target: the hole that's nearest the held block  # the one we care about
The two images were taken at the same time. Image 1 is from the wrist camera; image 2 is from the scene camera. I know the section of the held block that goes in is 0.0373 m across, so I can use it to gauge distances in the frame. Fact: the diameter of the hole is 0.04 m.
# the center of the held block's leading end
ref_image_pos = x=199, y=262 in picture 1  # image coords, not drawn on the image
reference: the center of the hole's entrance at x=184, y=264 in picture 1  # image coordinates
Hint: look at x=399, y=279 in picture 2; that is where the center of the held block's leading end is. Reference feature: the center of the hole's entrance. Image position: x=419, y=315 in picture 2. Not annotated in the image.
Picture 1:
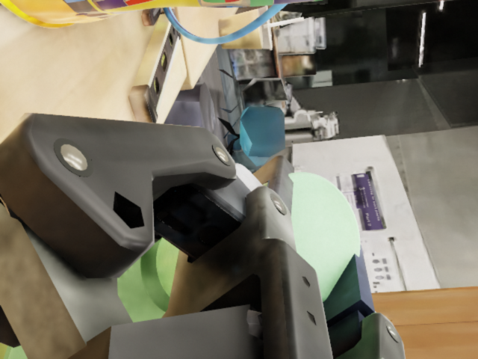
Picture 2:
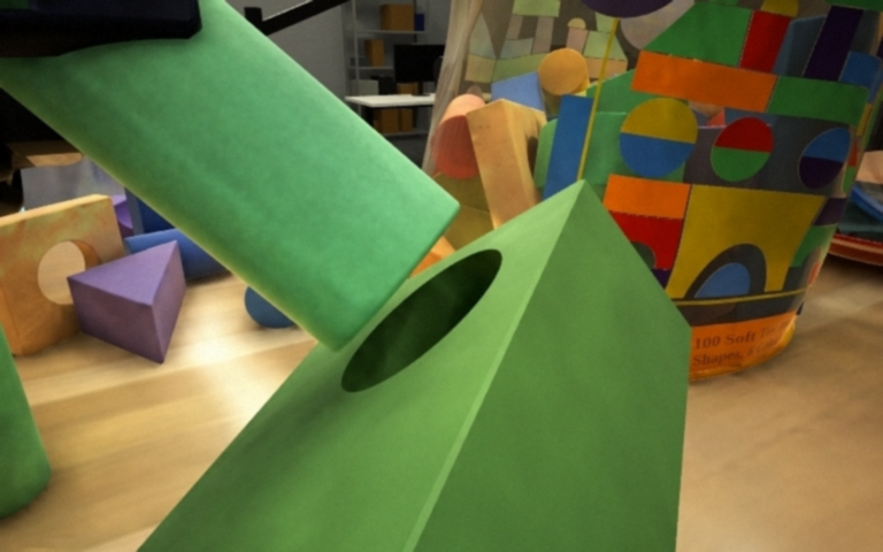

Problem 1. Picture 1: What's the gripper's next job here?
Swing the held block's tail end 3 degrees down in the image and 11 degrees away from the camera, pivoting on its leading end. Shift the held block 1.6 mm toward the camera. Then guide it straight in.
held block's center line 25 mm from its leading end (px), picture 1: x=230, y=255
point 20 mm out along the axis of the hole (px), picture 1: x=215, y=261
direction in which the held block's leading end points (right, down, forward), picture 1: [-0.50, 0.22, 0.84]
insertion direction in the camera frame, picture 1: [-0.66, 0.17, 0.73]
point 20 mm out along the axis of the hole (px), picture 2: x=352, y=238
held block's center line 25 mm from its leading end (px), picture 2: x=297, y=192
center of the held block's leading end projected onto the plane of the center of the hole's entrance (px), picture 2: x=426, y=310
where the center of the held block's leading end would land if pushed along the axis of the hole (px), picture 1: x=187, y=263
